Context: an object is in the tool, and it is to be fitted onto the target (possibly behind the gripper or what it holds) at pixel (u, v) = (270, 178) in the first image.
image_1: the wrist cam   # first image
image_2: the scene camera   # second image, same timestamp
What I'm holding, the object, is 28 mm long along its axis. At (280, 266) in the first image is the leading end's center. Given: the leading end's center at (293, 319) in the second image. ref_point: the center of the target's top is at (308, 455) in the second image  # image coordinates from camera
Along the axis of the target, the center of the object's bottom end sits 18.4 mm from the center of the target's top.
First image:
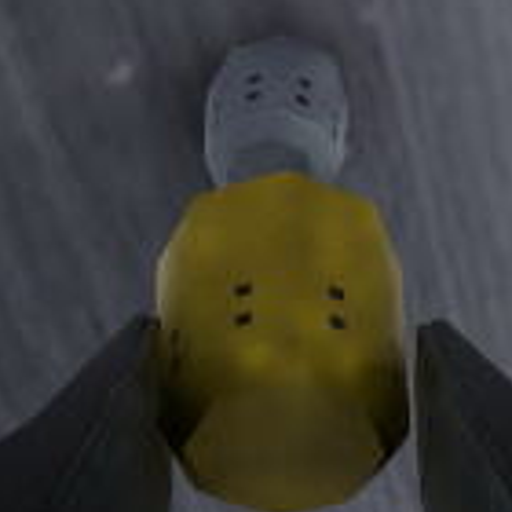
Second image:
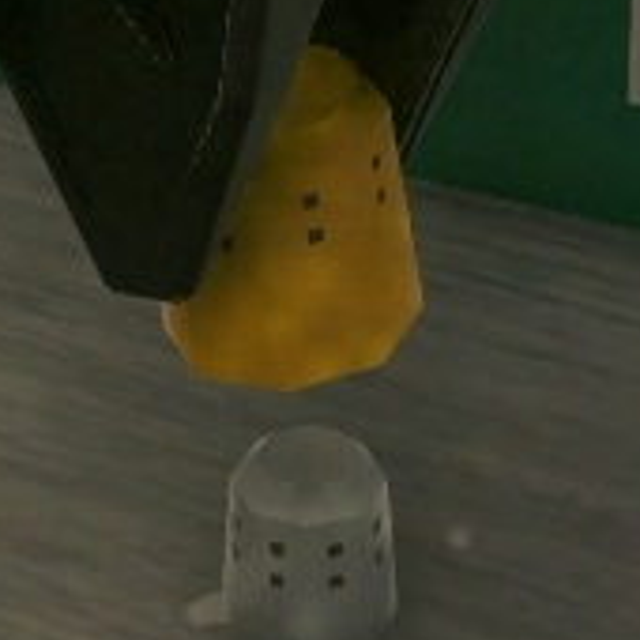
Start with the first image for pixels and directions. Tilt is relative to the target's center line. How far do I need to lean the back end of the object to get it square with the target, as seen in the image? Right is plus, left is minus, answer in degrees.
-4°

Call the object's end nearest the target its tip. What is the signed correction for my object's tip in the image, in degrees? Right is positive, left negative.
4°

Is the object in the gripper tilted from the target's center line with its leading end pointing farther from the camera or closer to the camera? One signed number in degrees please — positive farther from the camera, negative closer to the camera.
-5
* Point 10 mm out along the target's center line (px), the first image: (266, 223)
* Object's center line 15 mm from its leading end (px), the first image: (282, 360)
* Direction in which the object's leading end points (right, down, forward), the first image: [-0.05, -0.56, 0.83]
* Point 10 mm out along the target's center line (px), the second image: (307, 378)
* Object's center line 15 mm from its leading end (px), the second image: (277, 197)
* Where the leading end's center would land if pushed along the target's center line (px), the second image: (294, 462)
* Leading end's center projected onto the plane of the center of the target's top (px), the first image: (286, 179)

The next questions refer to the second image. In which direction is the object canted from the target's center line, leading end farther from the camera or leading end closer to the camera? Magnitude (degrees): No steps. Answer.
1 deg closer

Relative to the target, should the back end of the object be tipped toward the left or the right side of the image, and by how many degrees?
Toward the right side, 6 degrees

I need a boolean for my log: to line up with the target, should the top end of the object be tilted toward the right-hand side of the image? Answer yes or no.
yes

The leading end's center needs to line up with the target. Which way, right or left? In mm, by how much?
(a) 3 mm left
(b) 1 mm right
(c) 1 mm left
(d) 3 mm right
b

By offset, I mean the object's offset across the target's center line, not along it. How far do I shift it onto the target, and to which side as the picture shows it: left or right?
1 mm to the right
